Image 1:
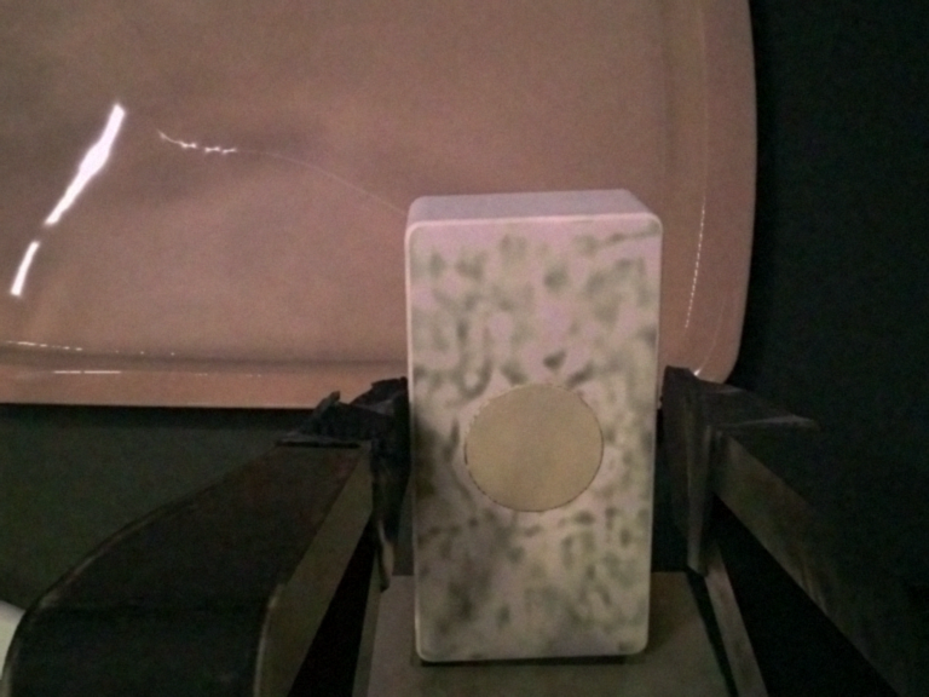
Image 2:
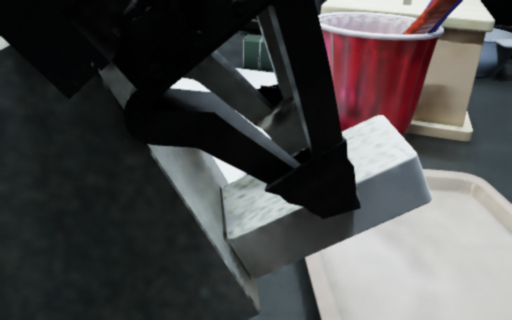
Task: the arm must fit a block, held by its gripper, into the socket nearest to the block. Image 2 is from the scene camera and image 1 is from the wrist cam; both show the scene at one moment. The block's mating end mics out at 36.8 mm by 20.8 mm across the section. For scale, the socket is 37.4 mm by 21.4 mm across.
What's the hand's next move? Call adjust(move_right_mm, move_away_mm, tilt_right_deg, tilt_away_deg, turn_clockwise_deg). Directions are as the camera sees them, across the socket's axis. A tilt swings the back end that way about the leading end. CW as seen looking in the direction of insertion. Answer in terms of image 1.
adjust(-0.4, -0.4, 0, -1, 2)
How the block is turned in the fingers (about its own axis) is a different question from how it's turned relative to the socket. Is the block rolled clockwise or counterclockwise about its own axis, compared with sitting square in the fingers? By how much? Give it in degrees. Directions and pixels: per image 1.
1.5° counterclockwise
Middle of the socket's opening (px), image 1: (524, 625)
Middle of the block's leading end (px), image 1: (527, 622)
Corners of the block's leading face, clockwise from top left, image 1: (421, 592), (623, 584), (646, 655), (418, 664)
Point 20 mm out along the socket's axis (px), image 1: (524, 519)
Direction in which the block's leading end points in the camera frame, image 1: [0.03, 0.95, 0.31]
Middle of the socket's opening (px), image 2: (234, 230)
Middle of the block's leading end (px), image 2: (235, 231)
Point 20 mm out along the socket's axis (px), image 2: (281, 208)
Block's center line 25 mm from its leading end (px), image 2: (294, 204)
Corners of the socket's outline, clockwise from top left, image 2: (219, 185), (243, 223), (251, 280), (223, 239)
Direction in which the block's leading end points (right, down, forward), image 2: [-0.90, 0.43, 0.11]
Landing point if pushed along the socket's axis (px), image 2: (235, 231)
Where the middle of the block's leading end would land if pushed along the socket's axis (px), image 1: (527, 623)
